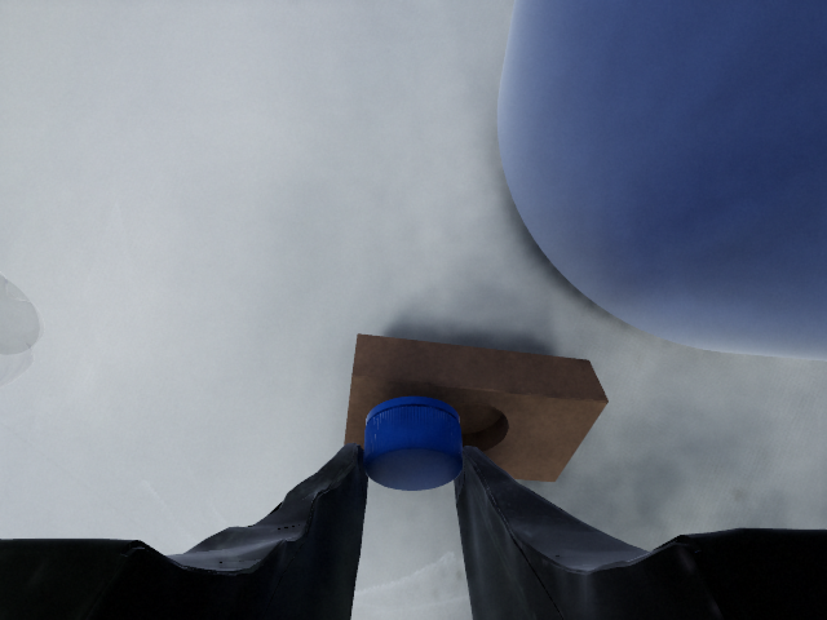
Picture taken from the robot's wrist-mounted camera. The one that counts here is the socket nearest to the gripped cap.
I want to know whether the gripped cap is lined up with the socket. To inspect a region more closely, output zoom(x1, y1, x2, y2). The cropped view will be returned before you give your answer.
zoom(230, 170, 560, 500)
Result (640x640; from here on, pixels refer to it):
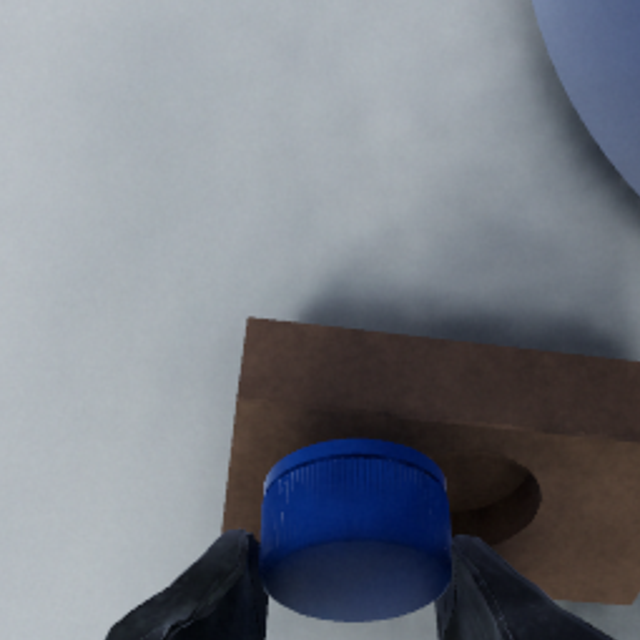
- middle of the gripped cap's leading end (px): [355, 490]
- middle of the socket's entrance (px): [460, 504]
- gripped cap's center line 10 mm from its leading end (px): [356, 548]
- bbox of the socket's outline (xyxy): [379, 451, 541, 551]
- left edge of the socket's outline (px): [379, 510]
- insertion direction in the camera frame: [-0.02, -0.61, 0.79]
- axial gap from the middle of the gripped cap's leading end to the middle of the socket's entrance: 12.3 mm
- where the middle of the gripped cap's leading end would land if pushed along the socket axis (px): [354, 432]
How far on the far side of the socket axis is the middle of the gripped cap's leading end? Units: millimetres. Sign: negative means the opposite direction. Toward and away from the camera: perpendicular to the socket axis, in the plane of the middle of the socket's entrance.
-22.2
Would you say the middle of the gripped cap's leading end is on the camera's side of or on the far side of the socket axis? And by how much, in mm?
22.2 mm to the camera's side
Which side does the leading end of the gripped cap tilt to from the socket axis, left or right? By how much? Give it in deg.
0.7° right
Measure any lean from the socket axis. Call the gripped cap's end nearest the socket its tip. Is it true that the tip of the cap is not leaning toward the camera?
No
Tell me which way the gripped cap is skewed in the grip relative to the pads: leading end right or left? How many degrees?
0.2° left
